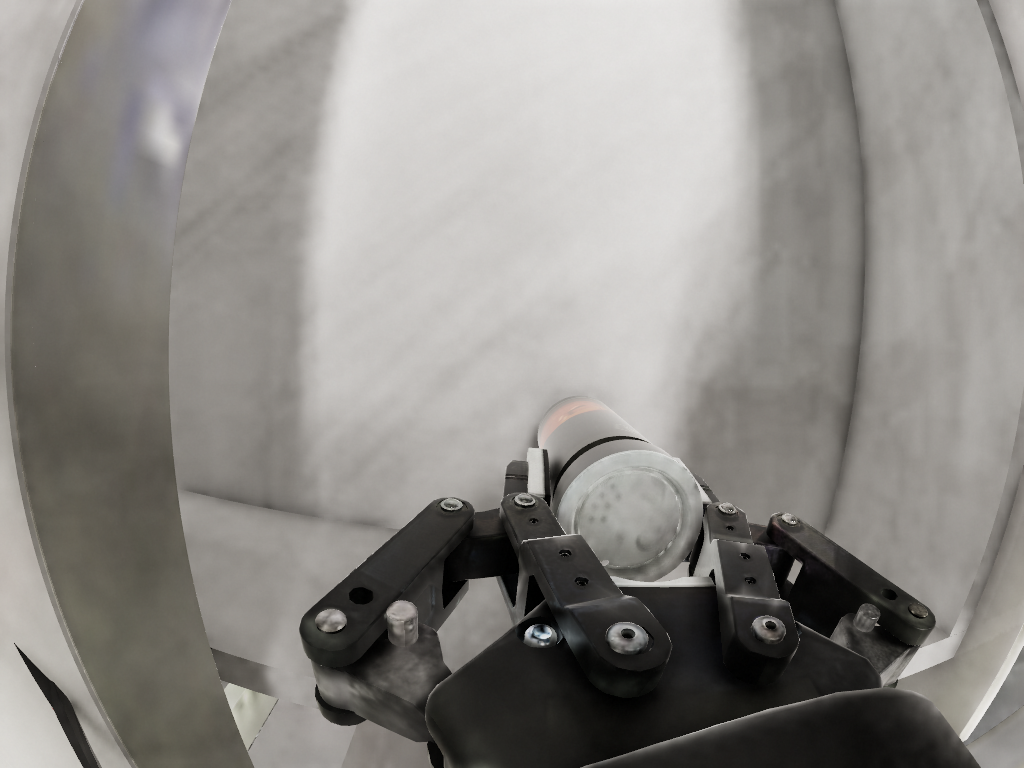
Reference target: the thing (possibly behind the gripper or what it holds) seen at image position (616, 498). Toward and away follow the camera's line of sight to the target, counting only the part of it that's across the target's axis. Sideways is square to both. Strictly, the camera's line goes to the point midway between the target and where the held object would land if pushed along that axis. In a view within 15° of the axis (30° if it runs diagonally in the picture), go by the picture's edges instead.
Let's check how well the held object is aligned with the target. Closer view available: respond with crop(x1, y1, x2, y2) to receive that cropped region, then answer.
crop(490, 350, 760, 620)
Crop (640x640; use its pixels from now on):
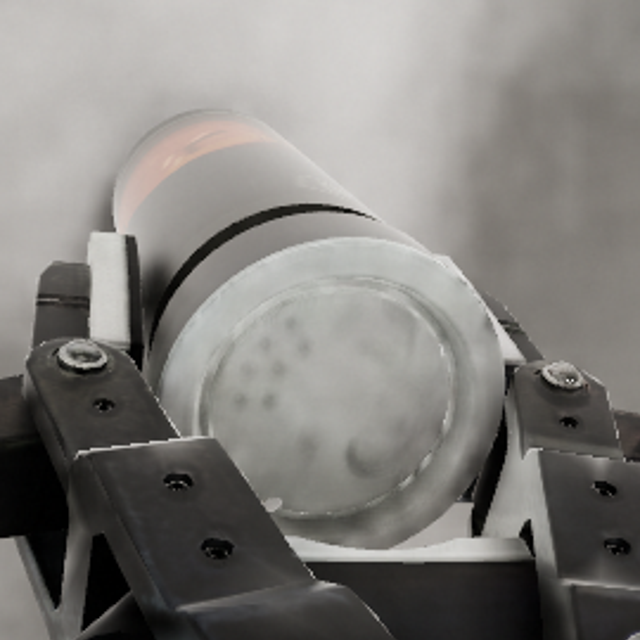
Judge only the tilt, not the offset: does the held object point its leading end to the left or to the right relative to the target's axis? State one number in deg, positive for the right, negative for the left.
0
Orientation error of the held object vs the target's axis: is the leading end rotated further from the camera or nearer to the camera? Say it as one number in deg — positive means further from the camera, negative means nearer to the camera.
1
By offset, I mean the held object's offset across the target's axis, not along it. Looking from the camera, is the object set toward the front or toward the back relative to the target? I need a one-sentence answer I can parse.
It is set toward the front.
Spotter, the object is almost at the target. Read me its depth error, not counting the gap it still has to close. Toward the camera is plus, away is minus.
+2 mm
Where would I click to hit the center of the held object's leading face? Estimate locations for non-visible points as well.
(313, 372)
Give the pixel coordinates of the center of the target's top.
(300, 351)
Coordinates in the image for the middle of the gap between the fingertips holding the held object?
(260, 296)
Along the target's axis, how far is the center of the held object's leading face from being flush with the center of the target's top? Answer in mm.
12 mm
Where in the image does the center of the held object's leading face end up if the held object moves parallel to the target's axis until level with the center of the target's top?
(293, 338)
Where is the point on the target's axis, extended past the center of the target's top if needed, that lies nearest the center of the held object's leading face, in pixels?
(319, 385)
